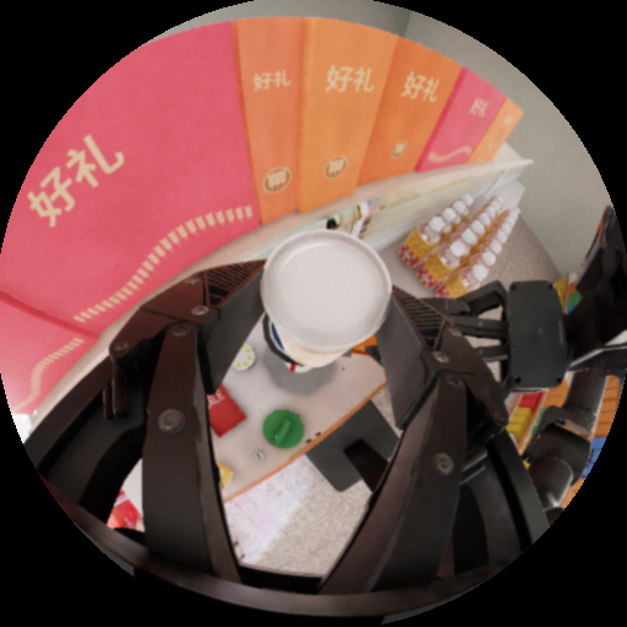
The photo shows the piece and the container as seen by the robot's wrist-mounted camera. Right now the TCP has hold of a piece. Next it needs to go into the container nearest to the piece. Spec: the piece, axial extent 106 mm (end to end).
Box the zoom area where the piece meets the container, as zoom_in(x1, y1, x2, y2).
zoom_in(240, 290, 390, 440)
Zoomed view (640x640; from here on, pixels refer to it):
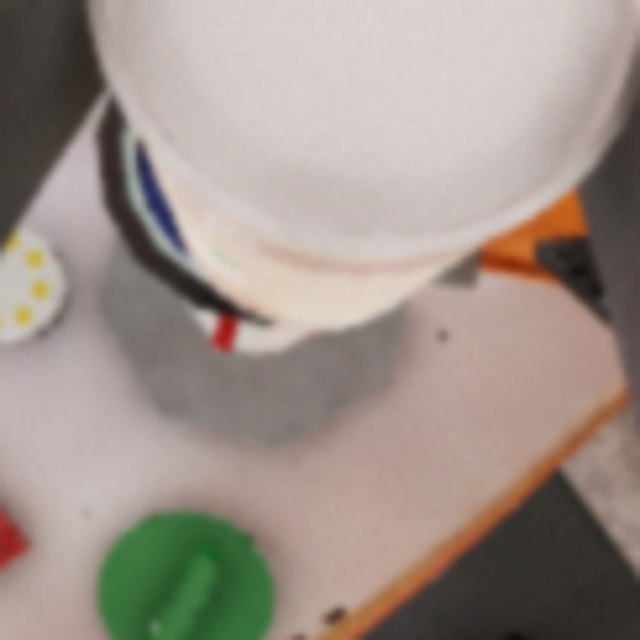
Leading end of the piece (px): (315, 185)
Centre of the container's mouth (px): (272, 145)
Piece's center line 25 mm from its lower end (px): (324, 156)
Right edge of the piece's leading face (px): (457, 186)
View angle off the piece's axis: 13 degrees

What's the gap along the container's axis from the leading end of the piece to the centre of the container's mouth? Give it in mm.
Can't tell exactly when looking along the axis: about 0 to 14 mm. A look from the side would settle it.
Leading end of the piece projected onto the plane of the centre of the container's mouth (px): (313, 191)

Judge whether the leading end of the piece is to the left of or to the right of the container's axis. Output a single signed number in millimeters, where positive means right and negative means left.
9.1

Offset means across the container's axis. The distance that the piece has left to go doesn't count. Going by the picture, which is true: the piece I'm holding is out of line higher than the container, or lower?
lower
